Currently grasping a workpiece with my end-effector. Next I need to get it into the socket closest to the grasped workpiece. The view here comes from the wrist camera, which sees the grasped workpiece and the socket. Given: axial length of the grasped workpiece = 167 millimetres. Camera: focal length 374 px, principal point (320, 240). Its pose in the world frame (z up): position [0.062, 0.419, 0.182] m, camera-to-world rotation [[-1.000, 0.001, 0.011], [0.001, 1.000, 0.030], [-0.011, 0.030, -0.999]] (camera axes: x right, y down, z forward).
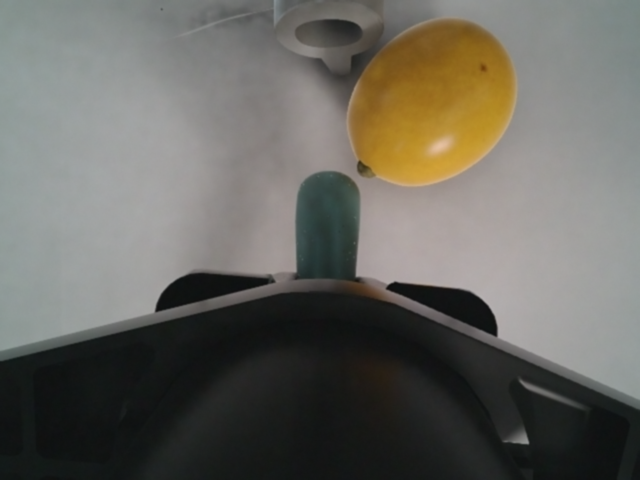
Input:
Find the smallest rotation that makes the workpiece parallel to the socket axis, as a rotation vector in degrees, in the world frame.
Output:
[-3, 0, 4]

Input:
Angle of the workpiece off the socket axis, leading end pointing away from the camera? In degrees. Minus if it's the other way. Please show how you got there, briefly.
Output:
If it were straight, the workpiece would be seen about 81° from end-on
It's seen about 78° from end-on
Its back end leans 81 - 78 = 3° toward the camera, so its leading end points away from the camera
=> 3

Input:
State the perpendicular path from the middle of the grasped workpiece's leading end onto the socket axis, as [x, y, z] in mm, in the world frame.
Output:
[0.7, 0.0, -0.1]

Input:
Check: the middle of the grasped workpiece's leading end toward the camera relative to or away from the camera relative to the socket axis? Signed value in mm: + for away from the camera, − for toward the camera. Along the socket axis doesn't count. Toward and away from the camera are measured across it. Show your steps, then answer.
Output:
Leading end at (330, 171), socket at (328, 34)
Gap along the axis ≈ 51.5 mm
Pushed straight in, it lands at (330, 34)
Its miss has a component of 0.1 px toward the camera
Scale that way ≈ 1.38 px/mm
Offset = 0.1 / 1.38 = 0.1 mm
=> -0.1

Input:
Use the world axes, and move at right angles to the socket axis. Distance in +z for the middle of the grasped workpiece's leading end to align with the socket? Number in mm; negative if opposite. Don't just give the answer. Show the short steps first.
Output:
Move right ≈ -0.7 mm, along [-1.00, 0.00, 0.01]
Move away from the camera ≈ 0.1 mm, along [-0.01, 0.00, -1.00]
z: -0.7 × 0.01 + 0.1 × -1.0 = -0.1 mm
=> -0.1

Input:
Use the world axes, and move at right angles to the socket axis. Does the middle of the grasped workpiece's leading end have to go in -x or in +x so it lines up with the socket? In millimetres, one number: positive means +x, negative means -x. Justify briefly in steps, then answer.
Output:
Move right ≈ -0.7 mm, along [-1.00, 0.00, 0.01]
Move away from the camera ≈ 0.1 mm, along [-0.01, 0.00, -1.00]
x: -0.7 × -1.0 + 0.1 × -0.01 = 0.7 mm
=> 0.7

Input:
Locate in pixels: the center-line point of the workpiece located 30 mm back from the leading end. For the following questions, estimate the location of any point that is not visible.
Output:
(325, 250)

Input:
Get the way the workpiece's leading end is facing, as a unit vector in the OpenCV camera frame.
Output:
[0.06, -1.00, 0.03]

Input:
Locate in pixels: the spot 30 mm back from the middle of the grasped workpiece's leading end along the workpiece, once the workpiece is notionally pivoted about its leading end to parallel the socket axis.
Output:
(330, 250)
